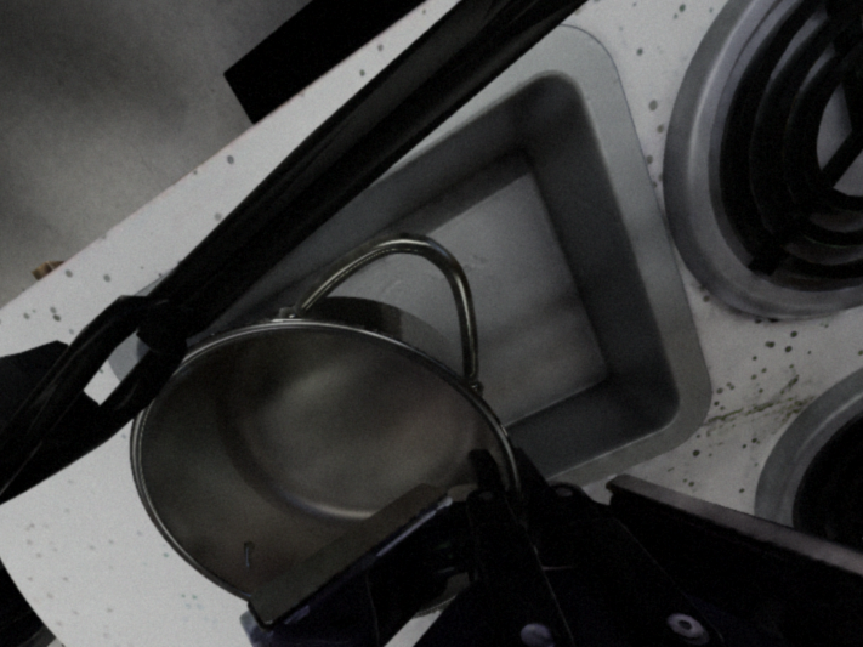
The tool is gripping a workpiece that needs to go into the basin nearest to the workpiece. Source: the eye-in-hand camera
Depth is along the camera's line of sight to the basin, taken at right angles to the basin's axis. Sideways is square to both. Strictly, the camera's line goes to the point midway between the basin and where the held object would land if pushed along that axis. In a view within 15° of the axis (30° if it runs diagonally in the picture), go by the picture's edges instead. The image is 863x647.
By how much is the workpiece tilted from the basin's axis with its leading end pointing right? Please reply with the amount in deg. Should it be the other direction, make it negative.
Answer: -4
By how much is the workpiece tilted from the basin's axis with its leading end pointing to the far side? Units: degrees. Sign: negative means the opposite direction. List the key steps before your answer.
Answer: If it were straight, the workpiece would be seen about 23° from end-on
It's seen about 31° from end-on
Its back end leans 31 - 23 = 8° to the far side, so its leading end points to the near side
=> -8
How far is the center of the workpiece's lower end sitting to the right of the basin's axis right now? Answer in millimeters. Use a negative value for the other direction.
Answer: -14.0
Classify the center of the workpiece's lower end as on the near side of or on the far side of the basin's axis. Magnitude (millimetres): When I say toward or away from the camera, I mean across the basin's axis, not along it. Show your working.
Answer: Leading end at (359, 421), basin at (408, 381)
Gap along the axis ≈ 16.2 mm
Pushed straight in, it lands at (365, 410)
Its miss has a component of 43.1 px to the far side
Scale that way ≈ 1.94 px/mm
Offset = 43.1 / 1.94 = 22.2 mm
=> Far side, 22.2 mm
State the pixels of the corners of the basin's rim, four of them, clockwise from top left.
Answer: (120, 344), (570, 54), (689, 418), (308, 583)
